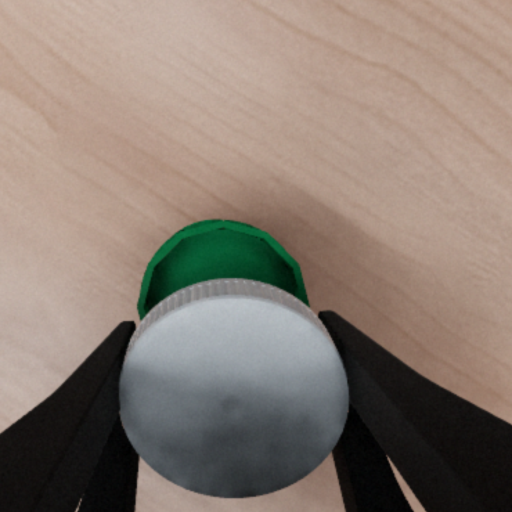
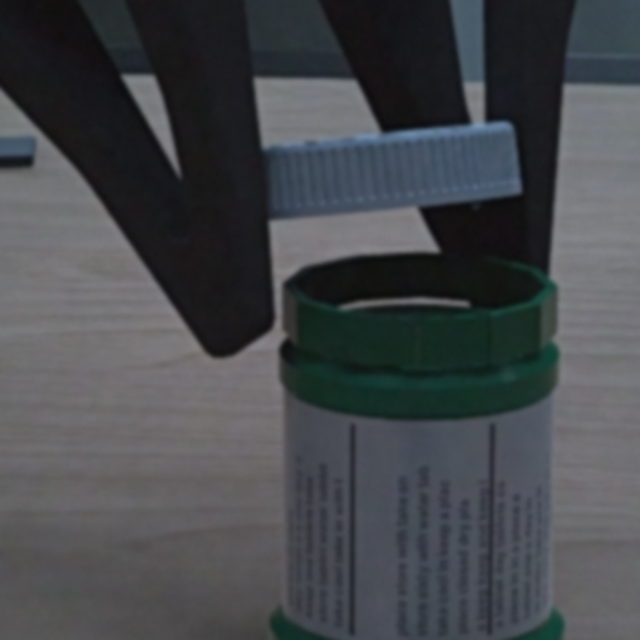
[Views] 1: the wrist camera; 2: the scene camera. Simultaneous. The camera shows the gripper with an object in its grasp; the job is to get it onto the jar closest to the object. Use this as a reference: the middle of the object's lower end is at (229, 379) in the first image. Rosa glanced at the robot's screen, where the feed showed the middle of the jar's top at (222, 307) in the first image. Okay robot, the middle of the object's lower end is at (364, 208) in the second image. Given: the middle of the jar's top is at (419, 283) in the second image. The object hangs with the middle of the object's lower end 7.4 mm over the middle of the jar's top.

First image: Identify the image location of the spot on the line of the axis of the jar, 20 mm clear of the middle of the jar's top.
(228, 325)
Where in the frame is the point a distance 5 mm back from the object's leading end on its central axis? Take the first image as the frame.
(230, 393)
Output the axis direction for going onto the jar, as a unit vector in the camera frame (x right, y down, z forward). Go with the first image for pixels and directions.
[0.05, -0.09, 0.99]
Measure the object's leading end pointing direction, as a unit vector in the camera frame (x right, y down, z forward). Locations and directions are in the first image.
[0.06, -0.31, 0.95]
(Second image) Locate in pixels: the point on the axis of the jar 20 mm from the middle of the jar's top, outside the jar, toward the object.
(420, 130)
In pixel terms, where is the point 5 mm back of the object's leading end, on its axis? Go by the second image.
(361, 170)
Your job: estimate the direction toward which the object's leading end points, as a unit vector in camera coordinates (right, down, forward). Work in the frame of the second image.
[0.10, 0.99, 0.06]
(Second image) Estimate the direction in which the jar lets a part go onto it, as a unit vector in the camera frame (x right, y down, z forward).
[0.01, 0.96, 0.27]
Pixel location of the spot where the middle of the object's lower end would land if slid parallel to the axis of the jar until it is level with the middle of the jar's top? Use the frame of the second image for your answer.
(365, 263)
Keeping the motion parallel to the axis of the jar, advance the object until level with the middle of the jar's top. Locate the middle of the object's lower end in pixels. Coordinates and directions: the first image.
(227, 368)
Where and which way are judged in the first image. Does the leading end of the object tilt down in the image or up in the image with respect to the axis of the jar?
up
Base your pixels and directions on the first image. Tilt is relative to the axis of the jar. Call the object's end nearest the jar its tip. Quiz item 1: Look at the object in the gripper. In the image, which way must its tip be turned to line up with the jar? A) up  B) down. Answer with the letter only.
B
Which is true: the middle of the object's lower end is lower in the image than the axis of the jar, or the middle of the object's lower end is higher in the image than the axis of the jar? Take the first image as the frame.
lower
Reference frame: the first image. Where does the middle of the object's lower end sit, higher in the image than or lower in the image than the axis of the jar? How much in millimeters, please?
lower, 12.8 mm
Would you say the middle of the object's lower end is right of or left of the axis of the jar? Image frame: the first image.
right
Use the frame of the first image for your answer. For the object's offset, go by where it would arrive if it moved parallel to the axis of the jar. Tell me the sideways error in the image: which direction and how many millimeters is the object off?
Right, 1.1 mm
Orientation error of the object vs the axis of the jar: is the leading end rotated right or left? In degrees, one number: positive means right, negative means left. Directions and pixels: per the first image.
1
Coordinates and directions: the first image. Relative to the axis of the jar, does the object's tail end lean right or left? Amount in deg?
left, 1 degree
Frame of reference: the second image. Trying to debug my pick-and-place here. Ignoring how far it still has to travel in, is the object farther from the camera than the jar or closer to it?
Farther
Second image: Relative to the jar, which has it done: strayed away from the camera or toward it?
away
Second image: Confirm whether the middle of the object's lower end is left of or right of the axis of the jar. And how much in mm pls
left, 7.1 mm
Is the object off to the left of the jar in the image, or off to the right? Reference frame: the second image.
It's off to the left.
